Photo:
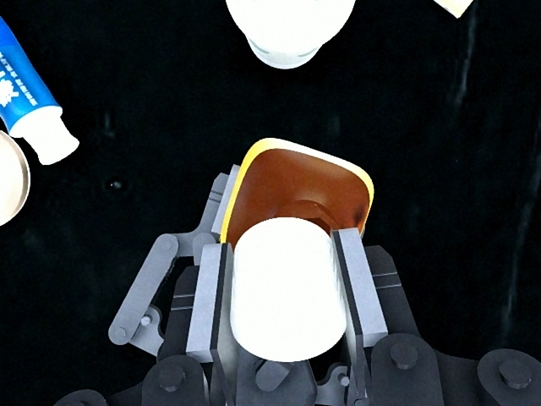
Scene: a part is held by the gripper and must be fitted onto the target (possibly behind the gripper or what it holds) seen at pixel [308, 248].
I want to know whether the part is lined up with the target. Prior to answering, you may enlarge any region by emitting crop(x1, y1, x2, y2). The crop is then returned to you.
crop(160, 160, 380, 380)
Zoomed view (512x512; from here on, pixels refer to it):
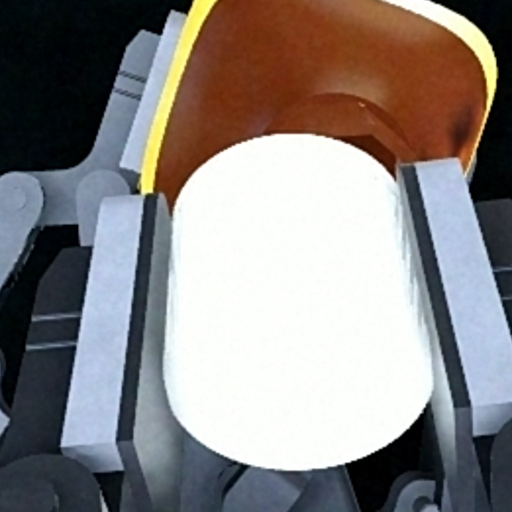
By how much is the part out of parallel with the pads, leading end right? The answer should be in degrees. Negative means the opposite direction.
0
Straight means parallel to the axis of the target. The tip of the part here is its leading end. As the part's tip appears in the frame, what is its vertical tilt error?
Tip tilted up
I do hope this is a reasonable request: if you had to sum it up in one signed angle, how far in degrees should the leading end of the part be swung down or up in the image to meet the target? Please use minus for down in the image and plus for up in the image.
-27°
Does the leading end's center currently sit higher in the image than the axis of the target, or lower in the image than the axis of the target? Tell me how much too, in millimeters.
Lower, 0.2 mm
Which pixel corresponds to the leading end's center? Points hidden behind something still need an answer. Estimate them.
(289, 228)
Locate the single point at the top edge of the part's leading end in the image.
(292, 132)
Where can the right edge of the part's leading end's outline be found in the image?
(407, 227)
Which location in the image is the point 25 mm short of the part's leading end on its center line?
(300, 385)
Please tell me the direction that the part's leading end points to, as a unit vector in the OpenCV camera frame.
[-0.02, -0.57, 0.82]
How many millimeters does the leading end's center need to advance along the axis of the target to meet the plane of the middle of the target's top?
Unclear when looking along the axis: about 5 to 21 mm. A look from the side would settle it.
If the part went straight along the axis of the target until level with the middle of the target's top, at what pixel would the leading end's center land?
(286, 208)
